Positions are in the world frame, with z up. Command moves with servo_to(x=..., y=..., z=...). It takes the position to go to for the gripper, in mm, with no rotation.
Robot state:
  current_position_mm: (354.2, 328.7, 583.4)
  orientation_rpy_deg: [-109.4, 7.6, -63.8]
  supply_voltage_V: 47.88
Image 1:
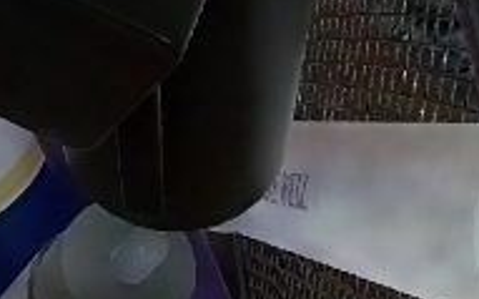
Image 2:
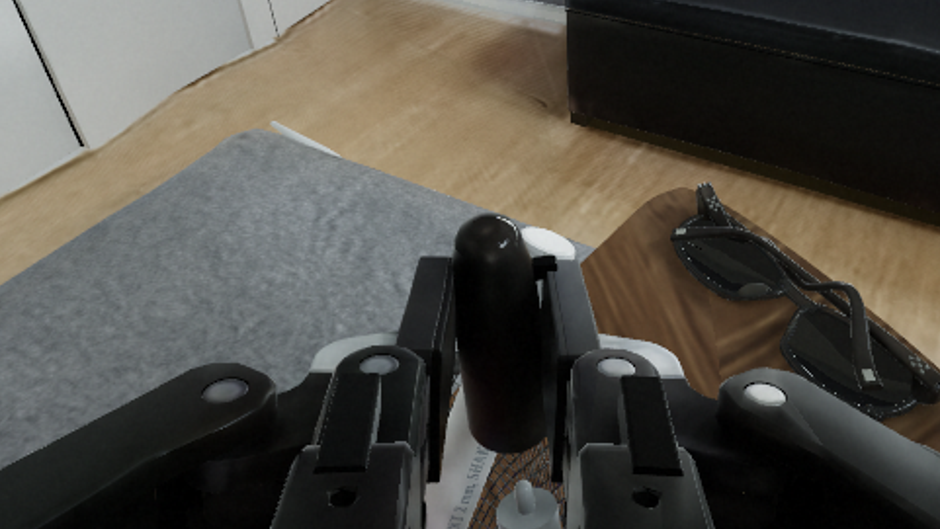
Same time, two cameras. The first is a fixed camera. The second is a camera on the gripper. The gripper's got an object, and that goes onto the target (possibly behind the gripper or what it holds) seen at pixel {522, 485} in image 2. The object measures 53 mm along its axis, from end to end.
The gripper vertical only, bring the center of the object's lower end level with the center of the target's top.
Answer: servo_to(x=354.2, y=328.7, z=561.2)
